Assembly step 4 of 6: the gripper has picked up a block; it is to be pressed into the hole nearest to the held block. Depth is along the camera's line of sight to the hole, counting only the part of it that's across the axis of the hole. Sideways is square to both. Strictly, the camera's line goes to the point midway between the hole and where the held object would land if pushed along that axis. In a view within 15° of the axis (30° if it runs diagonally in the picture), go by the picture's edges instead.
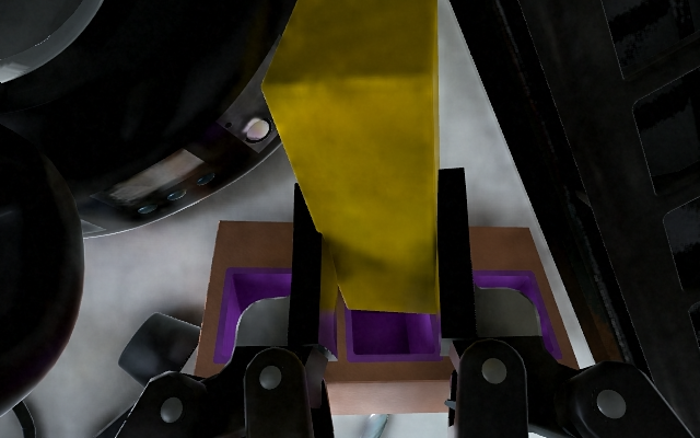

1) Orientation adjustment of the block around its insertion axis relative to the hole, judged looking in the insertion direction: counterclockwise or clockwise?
counterclockwise
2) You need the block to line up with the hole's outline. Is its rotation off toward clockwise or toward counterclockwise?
It's off toward clockwise.
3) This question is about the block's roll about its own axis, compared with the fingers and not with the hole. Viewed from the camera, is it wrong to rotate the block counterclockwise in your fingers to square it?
No
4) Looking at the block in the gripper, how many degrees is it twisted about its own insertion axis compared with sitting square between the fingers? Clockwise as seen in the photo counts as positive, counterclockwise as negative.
6°
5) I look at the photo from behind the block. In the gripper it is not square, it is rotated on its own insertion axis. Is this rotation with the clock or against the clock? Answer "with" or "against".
with
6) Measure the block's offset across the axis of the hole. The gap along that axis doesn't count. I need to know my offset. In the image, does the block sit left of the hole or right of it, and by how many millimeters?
Left of it, 3.5 mm
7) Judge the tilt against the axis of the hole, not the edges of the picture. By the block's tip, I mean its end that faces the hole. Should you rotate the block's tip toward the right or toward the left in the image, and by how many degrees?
Toward the left, 15°
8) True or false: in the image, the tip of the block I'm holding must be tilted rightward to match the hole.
False
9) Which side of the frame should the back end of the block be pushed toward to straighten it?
Right
